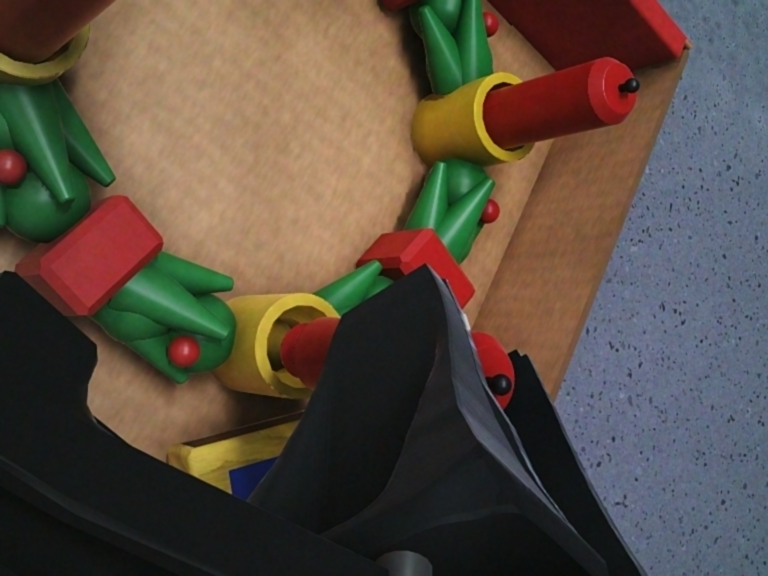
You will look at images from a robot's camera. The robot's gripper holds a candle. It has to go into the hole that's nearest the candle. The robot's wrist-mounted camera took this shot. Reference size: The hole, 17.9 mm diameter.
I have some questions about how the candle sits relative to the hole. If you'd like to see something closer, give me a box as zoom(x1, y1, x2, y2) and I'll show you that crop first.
zoom(190, 260, 370, 440)
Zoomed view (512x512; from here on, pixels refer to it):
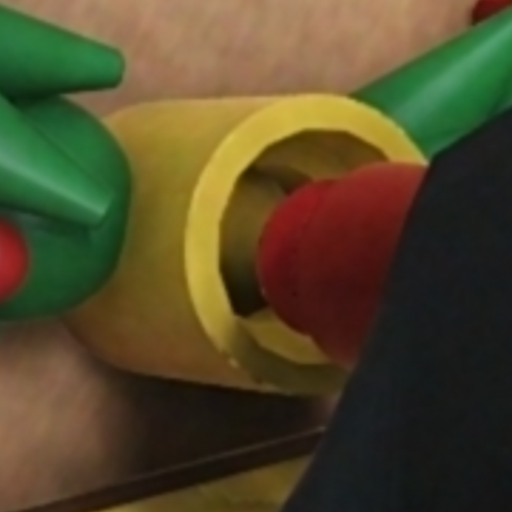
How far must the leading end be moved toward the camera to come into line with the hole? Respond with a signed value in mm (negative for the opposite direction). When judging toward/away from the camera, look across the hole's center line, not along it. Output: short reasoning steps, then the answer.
Leading end at (318, 257), hole at (322, 245)
Gap along the axis ≈ 4.3 mm
Pushed straight in, it lands at (291, 255)
Its miss has a component of 30.5 px toward the camera
Scale that way ≈ 11.0 px/mm
Offset = 30.5 / 11.0 = 2.8 mm
=> -2.8
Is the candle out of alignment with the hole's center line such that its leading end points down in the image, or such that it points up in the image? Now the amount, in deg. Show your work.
Leading end at (318, 257)
10 mm back along its center line: (386, 268)
If it were straight, that would be at (387, 261)
The difference has a component of 7.7 px down in the image
At about 13.56 px/mm, that's 7.7 / 13.56 = 0.6 mm
Its back end leans asin(0.6 / 10) = 3° that way, so its leading end points up in the image
=> Up, 3 degrees
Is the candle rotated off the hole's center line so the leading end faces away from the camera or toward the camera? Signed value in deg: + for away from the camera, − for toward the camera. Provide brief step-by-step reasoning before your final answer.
If it were straight, the candle would be seen about 31° from end-on
It's seen about 30° from end-on
Its back end leans 31 - 30 = 1° toward the camera, so its leading end points away from the camera
=> 1
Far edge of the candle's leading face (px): (385, 260)
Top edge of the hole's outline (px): (329, 128)
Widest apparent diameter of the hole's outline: 236 px
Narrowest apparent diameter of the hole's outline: 202 px
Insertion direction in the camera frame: [-0.58, 0.03, 0.81]
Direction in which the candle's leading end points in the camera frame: [-0.57, -0.03, 0.82]
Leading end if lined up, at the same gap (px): (350, 247)
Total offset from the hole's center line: 2.9 mm
